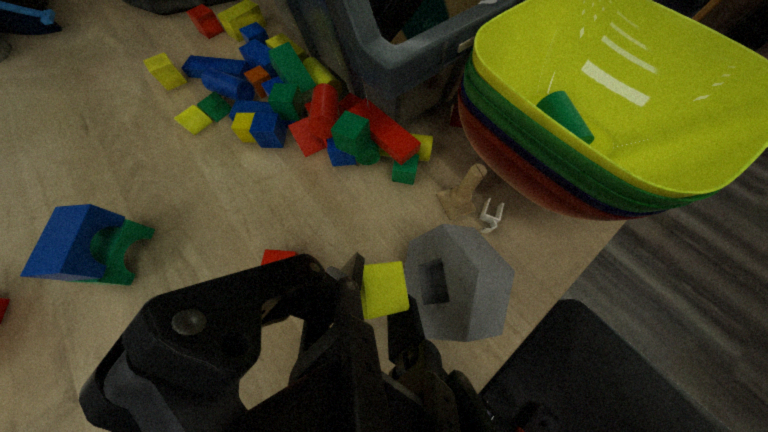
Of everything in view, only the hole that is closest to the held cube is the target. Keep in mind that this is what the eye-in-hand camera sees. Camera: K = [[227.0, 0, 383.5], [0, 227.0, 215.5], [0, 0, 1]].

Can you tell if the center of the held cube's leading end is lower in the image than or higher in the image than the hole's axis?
Lower
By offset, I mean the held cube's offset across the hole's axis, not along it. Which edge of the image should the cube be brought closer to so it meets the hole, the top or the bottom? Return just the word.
top
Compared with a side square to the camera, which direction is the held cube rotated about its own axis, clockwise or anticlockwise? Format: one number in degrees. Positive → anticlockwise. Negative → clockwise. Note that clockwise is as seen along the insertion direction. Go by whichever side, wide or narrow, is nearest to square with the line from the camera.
-1
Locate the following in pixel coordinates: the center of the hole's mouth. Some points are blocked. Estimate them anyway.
[431, 282]
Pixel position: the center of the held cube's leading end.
[394, 286]
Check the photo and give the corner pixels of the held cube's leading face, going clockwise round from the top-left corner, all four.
[381, 266], [402, 260], [410, 309], [387, 308]
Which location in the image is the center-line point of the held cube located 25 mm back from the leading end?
[361, 291]
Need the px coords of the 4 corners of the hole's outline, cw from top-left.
[417, 265], [441, 257], [449, 302], [423, 305]
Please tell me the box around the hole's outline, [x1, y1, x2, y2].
[417, 257, 449, 305]
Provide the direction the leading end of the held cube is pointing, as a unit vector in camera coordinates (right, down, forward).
[0.87, 0.01, 0.49]
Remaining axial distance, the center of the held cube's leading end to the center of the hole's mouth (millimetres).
33.2 mm
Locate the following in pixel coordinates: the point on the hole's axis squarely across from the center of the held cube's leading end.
[394, 283]
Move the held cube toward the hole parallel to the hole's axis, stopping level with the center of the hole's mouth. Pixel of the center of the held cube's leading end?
[432, 284]
